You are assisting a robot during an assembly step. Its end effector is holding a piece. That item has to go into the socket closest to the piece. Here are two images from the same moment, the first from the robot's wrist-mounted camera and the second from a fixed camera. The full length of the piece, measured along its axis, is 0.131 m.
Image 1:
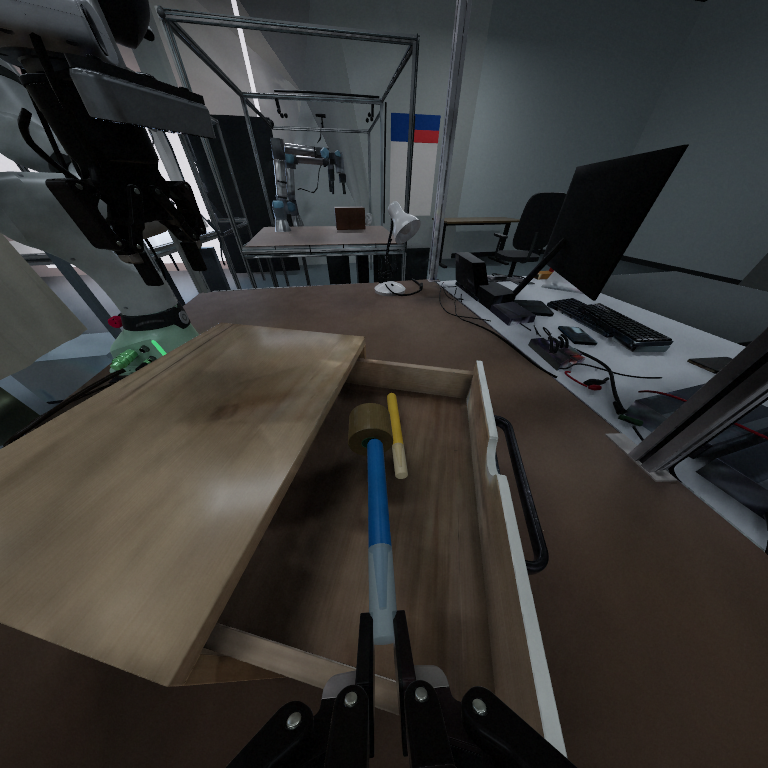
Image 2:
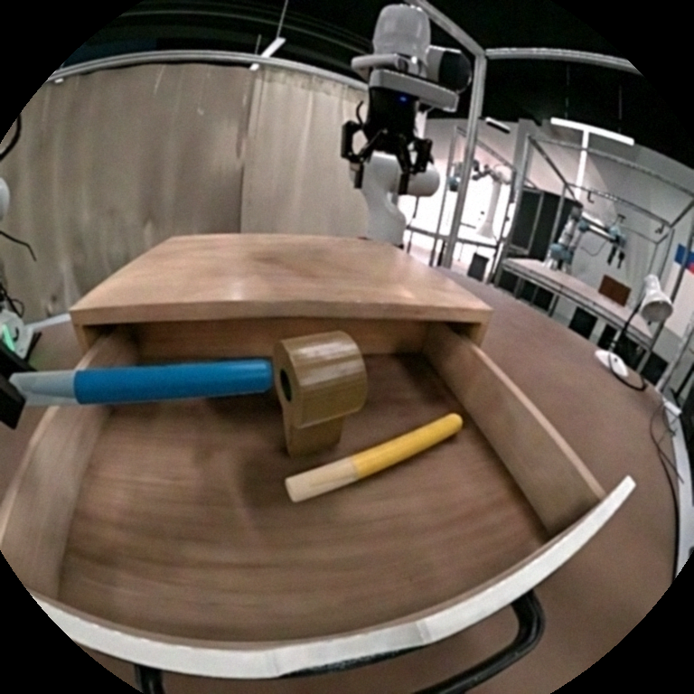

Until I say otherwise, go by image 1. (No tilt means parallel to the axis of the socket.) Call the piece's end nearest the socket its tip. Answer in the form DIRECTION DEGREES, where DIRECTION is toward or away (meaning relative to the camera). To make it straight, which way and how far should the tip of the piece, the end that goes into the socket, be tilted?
toward 7.8
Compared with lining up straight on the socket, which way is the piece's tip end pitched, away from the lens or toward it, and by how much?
Away from the lens, 7.8°
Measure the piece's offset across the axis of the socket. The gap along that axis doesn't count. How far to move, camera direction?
12.2 mm away from the camera.
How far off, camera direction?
12.2 mm too close to the camera.
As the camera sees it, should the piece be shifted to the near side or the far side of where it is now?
the far side
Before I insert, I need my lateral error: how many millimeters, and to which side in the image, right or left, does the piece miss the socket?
3.9 mm, right
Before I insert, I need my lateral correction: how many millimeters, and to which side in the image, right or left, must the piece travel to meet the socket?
3.9 mm, left
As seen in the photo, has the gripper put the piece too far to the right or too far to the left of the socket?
It has put it too far to the right.
